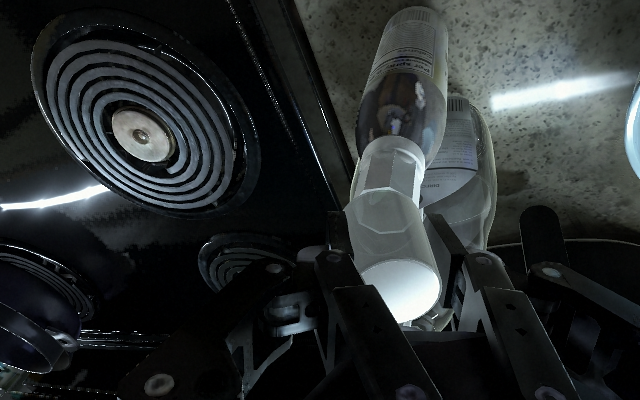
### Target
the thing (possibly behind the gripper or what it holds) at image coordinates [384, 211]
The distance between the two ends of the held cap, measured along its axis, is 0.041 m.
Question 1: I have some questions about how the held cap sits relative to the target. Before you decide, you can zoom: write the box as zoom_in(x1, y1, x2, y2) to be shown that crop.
zoom_in(290, 110, 480, 300)
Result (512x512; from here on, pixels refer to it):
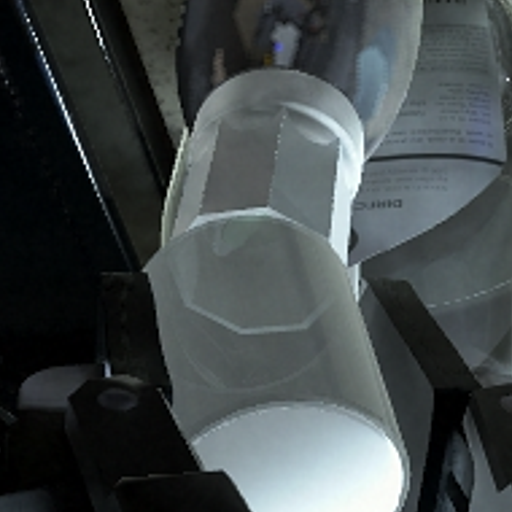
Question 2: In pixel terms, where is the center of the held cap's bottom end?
(240, 309)
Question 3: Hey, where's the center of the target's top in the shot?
(253, 273)
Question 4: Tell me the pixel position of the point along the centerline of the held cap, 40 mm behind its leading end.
(282, 491)
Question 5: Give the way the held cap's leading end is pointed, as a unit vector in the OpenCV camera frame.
[-0.02, -0.55, 0.84]
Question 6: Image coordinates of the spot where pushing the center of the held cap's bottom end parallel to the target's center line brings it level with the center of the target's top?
(247, 267)
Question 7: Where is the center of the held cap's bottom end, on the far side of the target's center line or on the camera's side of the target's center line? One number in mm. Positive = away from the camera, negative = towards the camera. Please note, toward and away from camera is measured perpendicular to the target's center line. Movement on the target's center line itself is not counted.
-1.3
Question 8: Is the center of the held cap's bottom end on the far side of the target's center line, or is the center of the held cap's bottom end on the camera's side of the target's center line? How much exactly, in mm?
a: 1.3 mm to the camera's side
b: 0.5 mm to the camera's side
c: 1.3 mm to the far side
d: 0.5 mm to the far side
a
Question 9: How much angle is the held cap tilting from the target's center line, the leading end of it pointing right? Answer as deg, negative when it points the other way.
-14
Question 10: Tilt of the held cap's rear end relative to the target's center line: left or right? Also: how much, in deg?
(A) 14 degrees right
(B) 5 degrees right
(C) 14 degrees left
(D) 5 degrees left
A
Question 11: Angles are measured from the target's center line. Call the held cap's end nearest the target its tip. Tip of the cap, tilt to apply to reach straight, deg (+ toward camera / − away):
10°
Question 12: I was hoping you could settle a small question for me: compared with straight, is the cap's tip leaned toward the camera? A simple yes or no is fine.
No
